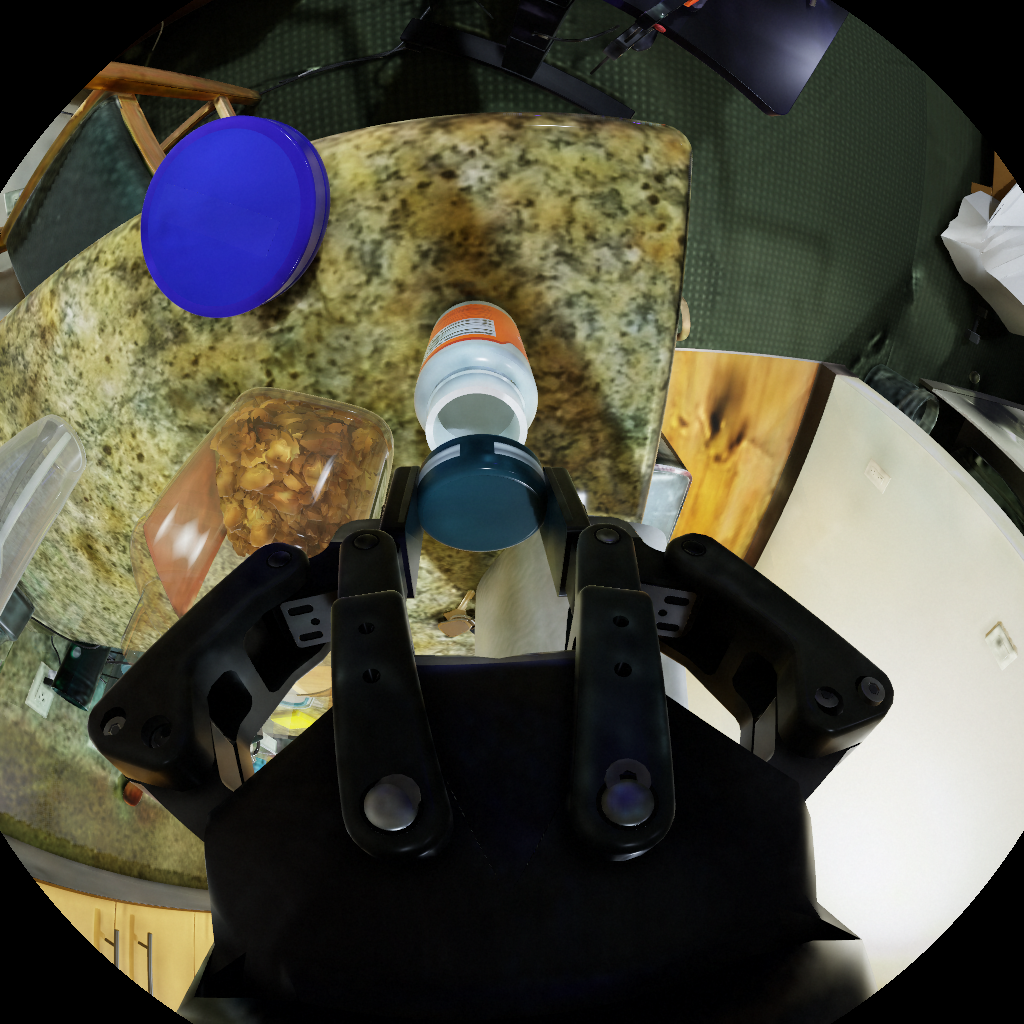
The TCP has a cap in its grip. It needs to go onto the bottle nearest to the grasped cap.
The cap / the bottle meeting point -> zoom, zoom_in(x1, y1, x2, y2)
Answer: zoom_in(360, 360, 620, 620)
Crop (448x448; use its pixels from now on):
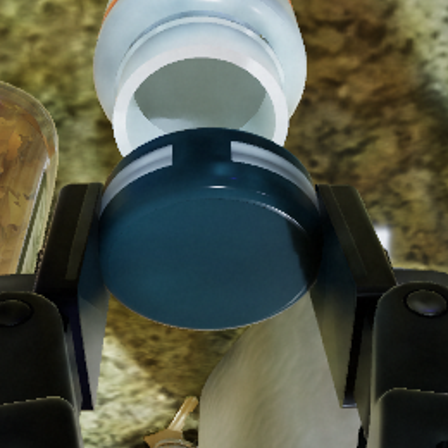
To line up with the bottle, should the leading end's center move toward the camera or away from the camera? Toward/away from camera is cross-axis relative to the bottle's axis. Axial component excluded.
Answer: Toward
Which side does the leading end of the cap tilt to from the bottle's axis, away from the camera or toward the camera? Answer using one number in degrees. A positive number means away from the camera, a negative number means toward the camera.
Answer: -9.3
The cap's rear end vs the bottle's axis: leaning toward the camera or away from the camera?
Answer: Away
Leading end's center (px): [208, 208]
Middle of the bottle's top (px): [200, 125]
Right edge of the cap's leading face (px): [316, 206]
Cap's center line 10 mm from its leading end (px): [210, 251]
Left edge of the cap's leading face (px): [101, 212]
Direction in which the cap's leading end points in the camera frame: [-0.07, -0.78, 0.63]
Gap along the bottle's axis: 25.5 mm
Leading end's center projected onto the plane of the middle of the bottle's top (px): [206, 134]
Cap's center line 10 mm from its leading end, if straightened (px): [210, 244]
